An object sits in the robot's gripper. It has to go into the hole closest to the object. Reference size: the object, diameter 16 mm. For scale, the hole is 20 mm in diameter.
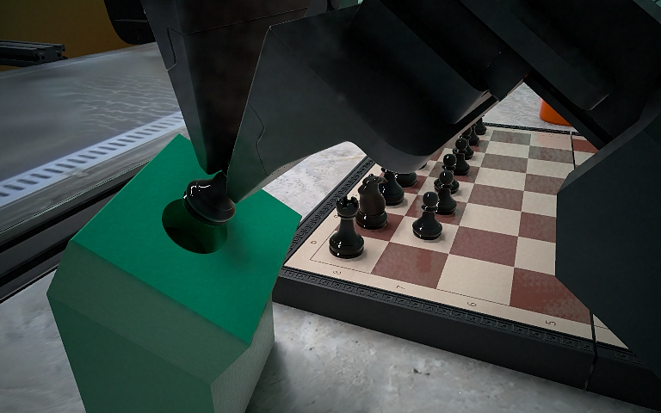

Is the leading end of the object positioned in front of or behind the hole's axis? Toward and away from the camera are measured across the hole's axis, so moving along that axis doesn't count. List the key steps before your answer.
Leading end at (203, 209), hole at (195, 225)
Gap along the axis ≈ 1.9 mm
Pushed straight in, it lands at (201, 213)
Its miss has a component of 12.6 px away from the viewer
Scale that way ≈ 2.42 px/mm
Offset = 12.6 / 2.42 = 5.2 mm
Answer: behind

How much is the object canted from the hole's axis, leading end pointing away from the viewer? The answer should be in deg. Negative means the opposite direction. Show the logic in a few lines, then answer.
Leading end at (203, 209)
10 mm back along its center line: (222, 186)
If it were straight, that would be at (217, 188)
The difference has a component of 5.1 px away from the viewer
At about 2.25 px/mm, that's 5.1 / 2.25 = 2.3 mm
Its back end leans asin(2.3 / 10) = 13° that way, so its leading end points toward the viewer
Answer: -13

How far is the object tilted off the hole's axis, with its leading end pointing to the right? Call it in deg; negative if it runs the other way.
-4

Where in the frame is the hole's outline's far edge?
(209, 205)

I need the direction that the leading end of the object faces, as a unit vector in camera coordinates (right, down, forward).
[-0.63, 0.69, 0.35]
